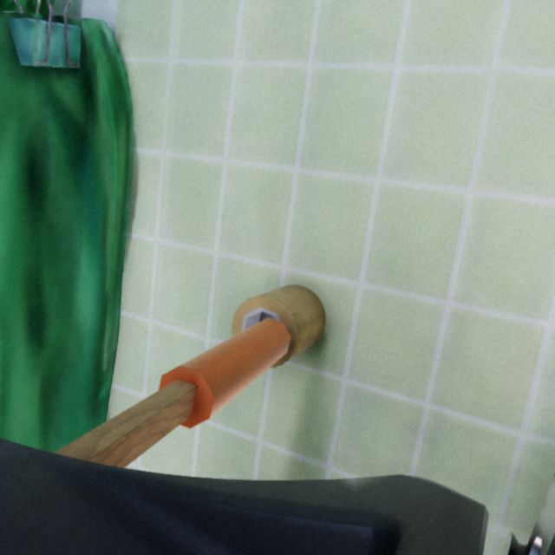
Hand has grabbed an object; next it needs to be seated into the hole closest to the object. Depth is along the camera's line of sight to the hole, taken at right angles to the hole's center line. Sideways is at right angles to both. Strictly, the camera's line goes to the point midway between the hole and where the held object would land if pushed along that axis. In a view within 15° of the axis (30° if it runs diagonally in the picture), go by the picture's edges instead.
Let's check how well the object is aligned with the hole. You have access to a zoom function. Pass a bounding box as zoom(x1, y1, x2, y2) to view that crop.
zoom(100, 180, 330, 410)
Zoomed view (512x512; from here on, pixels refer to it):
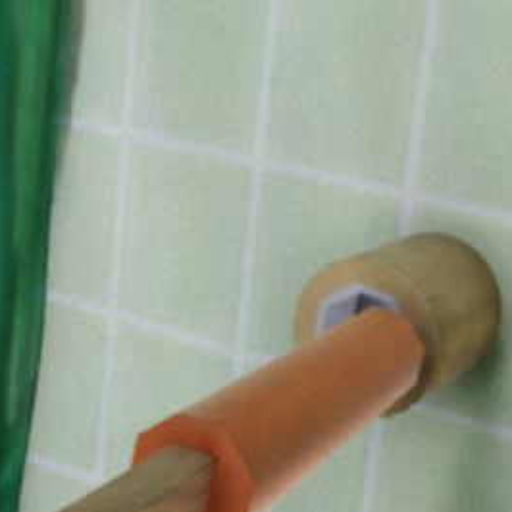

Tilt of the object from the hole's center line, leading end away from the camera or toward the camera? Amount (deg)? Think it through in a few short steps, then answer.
If it were straight, the object would be seen about 31° from end-on
It's seen about 22° from end-on
Its rear end leans 31 - 22 = 9° toward the camera, so its leading end points away from the camera
Final answer: away, 9 degrees

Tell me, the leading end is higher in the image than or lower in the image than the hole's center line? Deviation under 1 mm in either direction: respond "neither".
lower

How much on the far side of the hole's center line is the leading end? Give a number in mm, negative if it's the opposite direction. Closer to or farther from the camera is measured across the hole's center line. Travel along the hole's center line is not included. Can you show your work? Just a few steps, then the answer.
Leading end at (380, 352), hole at (362, 339)
Gap along the axis ≈ 9.4 mm
Pushed straight in, it lands at (402, 340)
Its miss has a component of 34.8 px toward the camera
Scale that way ≈ 4.51 px/mm
Offset = 34.8 / 4.51 = 7.7 mm
Final answer: -7.7
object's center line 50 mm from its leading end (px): (269, 428)
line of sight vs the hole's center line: 31 degrees
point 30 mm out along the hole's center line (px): (280, 380)
